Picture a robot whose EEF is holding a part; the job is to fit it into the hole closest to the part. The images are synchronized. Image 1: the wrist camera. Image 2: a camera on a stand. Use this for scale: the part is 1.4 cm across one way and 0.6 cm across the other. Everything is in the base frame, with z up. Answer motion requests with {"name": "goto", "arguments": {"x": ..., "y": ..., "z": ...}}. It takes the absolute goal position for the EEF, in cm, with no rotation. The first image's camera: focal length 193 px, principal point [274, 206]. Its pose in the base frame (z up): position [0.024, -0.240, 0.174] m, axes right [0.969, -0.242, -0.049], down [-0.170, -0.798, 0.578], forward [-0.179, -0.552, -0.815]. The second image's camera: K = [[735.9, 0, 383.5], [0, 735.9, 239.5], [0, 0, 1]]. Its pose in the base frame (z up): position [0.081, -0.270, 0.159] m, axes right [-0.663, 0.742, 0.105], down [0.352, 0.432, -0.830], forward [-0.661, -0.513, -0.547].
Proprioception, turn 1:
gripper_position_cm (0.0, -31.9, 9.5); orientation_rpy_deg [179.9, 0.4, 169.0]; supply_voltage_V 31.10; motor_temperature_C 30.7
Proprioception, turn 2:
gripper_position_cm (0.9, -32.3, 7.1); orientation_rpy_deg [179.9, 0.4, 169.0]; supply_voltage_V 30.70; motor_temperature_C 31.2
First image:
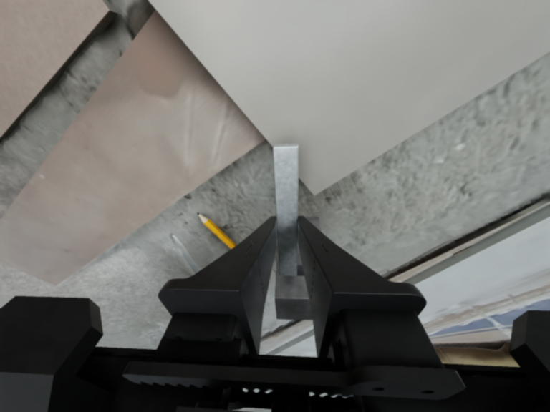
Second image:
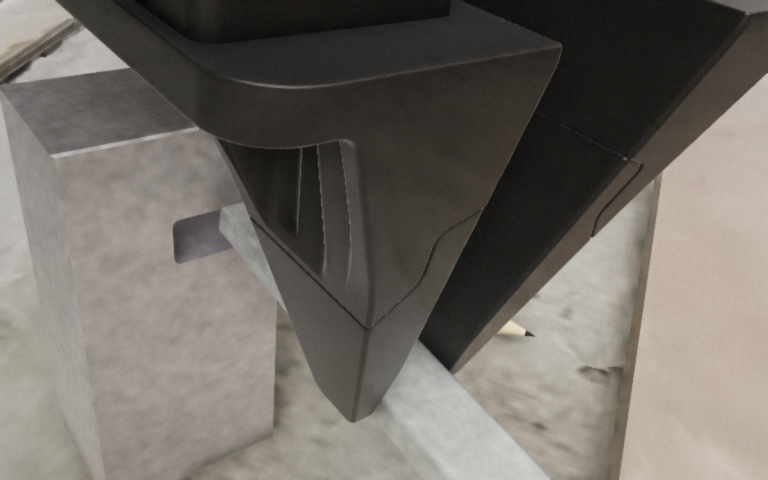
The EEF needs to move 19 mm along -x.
{"name": "goto", "arguments": {"x": -1.0, "y": -32.3, "z": 7.1}}
